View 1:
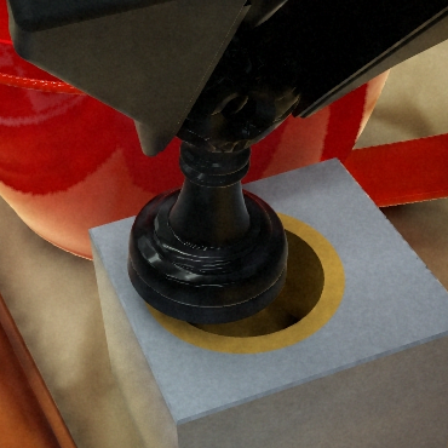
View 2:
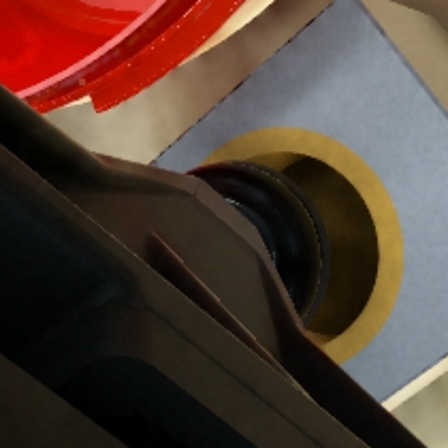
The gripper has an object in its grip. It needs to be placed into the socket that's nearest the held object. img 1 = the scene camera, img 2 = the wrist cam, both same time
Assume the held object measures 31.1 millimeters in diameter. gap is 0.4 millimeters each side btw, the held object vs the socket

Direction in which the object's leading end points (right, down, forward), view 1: [0.02, 0.71, 0.70]
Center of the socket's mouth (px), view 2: (281, 252)
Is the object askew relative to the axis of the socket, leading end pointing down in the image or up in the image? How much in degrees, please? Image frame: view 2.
Up, 1 deg
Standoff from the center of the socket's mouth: 2.1 mm
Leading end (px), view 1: (206, 265)
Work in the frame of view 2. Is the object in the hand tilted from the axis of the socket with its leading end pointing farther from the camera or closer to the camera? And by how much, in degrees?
Farther, 4 deg
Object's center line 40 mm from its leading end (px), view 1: (216, 97)
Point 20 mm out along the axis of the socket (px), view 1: (240, 198)
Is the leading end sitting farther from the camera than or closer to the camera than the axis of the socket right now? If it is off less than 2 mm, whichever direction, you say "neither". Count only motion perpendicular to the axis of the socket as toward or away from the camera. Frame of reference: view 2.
Farther
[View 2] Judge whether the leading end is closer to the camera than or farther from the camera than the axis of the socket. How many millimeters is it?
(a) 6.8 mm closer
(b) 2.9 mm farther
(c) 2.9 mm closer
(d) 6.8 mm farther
d
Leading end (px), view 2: (236, 258)
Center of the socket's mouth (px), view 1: (241, 275)
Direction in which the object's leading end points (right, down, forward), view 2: [0.39, -0.05, 0.92]
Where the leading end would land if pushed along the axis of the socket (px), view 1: (207, 272)
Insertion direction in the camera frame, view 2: [0.47, -0.05, 0.88]
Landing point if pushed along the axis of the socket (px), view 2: (241, 257)
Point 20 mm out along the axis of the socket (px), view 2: (230, 260)
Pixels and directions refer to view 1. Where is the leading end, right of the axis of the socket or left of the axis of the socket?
Left
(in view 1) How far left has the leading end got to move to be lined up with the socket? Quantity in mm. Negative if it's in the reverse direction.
-6.7
